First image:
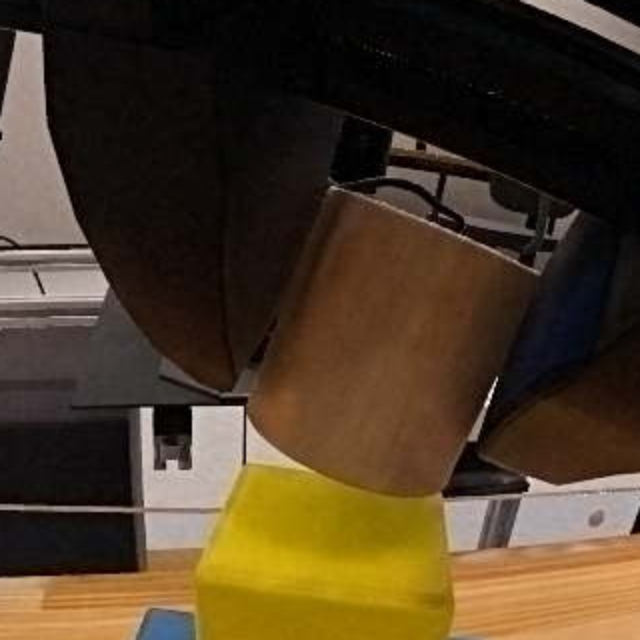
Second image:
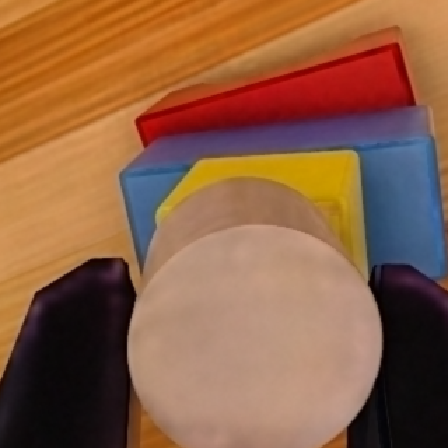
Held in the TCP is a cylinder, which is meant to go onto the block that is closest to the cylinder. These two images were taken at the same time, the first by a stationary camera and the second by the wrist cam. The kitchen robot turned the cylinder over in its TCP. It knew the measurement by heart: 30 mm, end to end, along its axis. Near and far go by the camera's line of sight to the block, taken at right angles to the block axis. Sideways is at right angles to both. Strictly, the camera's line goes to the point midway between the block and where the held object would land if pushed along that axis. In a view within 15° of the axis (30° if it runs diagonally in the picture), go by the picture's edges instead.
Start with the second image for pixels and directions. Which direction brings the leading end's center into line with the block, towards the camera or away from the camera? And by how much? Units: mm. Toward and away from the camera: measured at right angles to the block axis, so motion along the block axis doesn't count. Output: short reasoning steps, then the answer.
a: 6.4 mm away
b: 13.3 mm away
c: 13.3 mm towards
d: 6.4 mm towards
The second image: leading end at (244, 272), block at (258, 293)
The first image: leading end at (347, 442), block at (334, 522)
Let g be the gap along the axis, d the offset away from the second image's camera, and s the offset to the right in the second image
s ≈ -3.1 mm
In the second image it looks -2.1 mm out along the axis: 0.45 g + 0.89 d + 0.02 s = -2.1
In the first image it looks 10.6 mm out along the axis: 0.84 g - 0.47 d - 0.26 s = 10.6
Solving: g = 8.1 mm, d = -6.4 mm
Answer: a
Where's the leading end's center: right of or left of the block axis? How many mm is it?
left, 3.1 mm
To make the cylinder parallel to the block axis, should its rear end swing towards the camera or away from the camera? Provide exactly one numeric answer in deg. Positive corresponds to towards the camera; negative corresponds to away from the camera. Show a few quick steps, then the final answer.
Leading end at (244, 272)
20 mm back along its center line: (252, 319)
If it were straight, that would be at (214, 338)
The difference has a component of 29.0 px towards the camera
At about 7.3 px/mm, that's 29.0 / 7.3 = 4.0 mm
Its rear end leans asin(4.0 / 20) = 12° that way, so its leading end points away from the camera
Answer: -12
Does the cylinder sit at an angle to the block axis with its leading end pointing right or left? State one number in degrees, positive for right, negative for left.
-10
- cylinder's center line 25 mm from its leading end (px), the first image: (422, 264)
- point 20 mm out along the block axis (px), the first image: (354, 375)
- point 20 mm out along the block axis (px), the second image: (233, 357)
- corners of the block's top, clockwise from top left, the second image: (151, 211), (347, 201), (362, 372), (177, 377)
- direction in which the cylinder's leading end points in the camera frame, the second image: [-0.11, -0.18, 0.98]
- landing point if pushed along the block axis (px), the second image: (254, 251)
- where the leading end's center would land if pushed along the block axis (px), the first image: (340, 495)
